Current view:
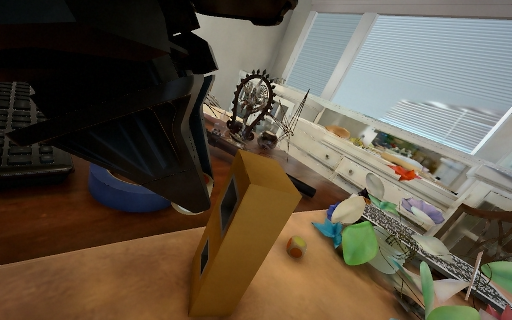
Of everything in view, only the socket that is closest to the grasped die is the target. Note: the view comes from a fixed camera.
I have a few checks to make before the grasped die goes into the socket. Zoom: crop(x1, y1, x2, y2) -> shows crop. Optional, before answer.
crop(180, 130, 280, 230)
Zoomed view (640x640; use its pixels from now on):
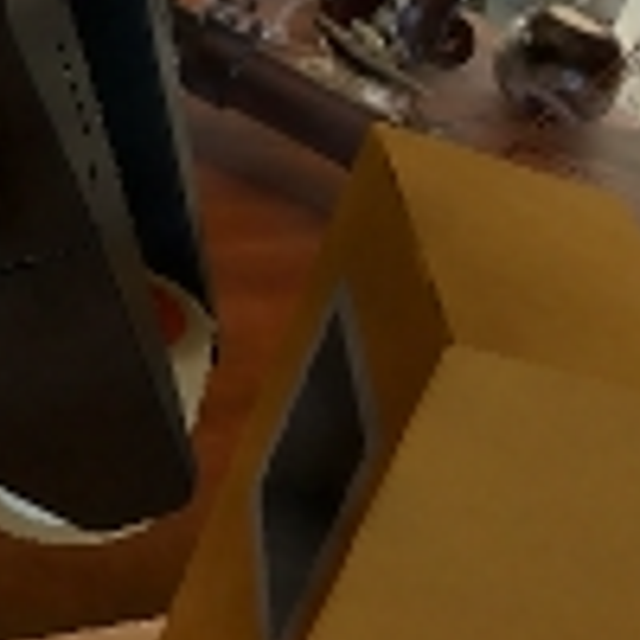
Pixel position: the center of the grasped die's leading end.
[186, 420]
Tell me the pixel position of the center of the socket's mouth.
[306, 469]
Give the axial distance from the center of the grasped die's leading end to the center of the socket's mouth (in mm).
14.1 mm
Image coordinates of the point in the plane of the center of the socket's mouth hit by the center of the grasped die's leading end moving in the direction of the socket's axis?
[315, 446]
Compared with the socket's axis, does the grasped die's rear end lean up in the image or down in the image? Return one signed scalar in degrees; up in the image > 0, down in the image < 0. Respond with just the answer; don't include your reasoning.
1.8
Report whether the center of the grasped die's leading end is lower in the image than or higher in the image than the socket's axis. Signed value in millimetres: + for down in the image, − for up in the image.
-2.5
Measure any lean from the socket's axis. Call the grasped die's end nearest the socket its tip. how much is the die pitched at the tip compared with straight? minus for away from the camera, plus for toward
+5.2°
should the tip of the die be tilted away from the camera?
yes
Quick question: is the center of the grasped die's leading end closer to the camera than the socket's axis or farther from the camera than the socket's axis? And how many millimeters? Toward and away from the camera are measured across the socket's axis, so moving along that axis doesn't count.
Can't tell exactly from this view: probably between 10.0 mm closer and 1.0 mm farther. I'd look again from closer, or from another side.
